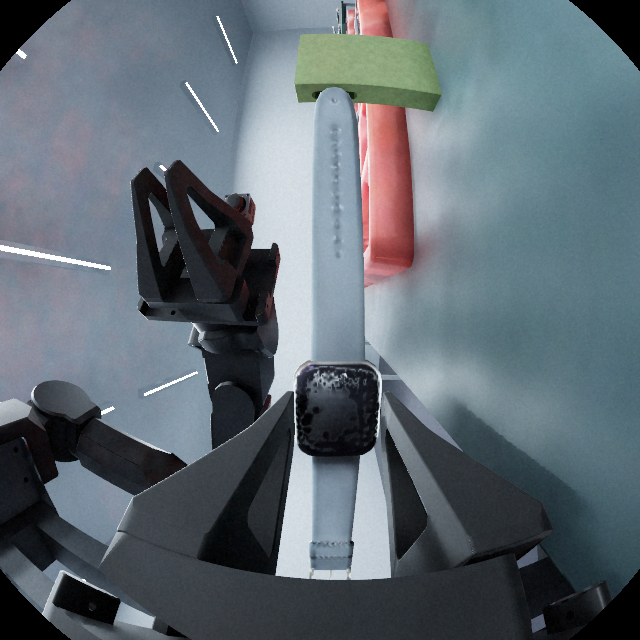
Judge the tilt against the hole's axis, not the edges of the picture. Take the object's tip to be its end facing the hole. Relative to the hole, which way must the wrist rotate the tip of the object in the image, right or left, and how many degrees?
Right, 1.5 degrees

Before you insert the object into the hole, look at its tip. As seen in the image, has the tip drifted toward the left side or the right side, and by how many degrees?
The left side, 1.5 degrees

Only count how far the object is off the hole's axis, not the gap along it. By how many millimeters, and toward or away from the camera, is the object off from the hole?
11.2 mm toward the camera.

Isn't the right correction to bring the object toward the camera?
No

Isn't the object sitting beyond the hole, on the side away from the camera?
No
